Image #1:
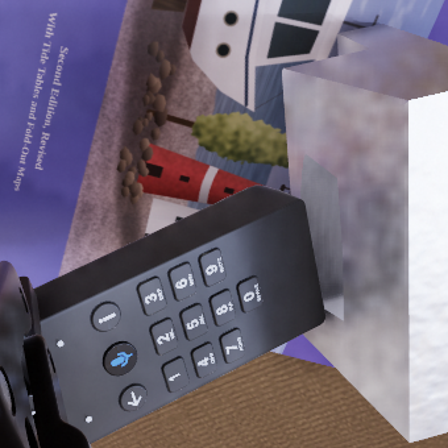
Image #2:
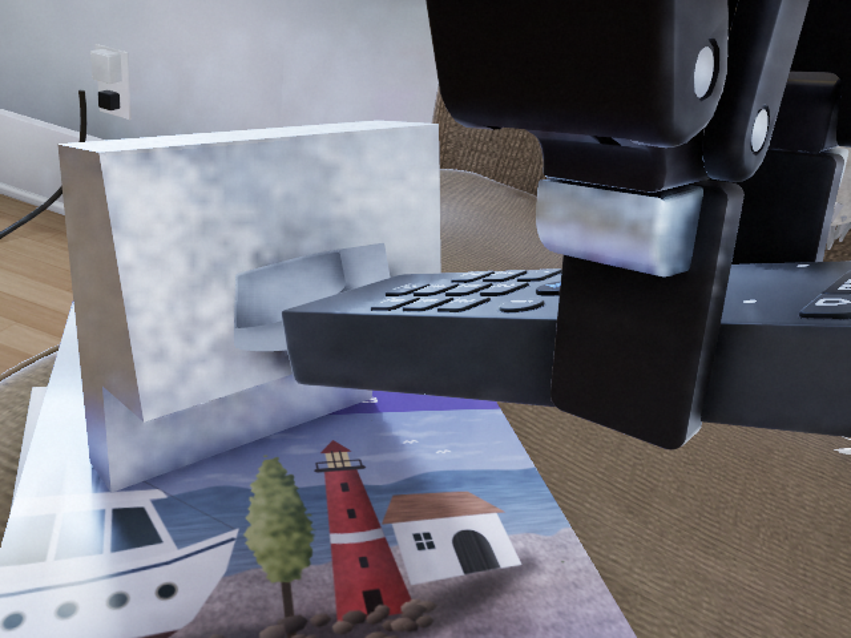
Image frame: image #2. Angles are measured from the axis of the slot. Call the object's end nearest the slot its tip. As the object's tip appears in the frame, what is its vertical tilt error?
Tip tilted down

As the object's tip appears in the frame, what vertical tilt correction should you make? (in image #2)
Tip tilted up

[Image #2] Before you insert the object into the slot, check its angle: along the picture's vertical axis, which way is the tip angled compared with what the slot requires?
Down

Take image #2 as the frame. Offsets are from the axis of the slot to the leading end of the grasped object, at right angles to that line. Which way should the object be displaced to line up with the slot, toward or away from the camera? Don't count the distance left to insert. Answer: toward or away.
toward

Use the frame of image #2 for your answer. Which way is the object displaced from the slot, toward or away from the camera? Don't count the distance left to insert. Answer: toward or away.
away

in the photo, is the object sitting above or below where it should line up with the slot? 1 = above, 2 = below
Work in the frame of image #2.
2

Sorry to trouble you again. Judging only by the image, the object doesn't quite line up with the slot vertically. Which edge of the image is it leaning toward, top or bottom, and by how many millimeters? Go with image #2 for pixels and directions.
Bottom, 4.8 mm
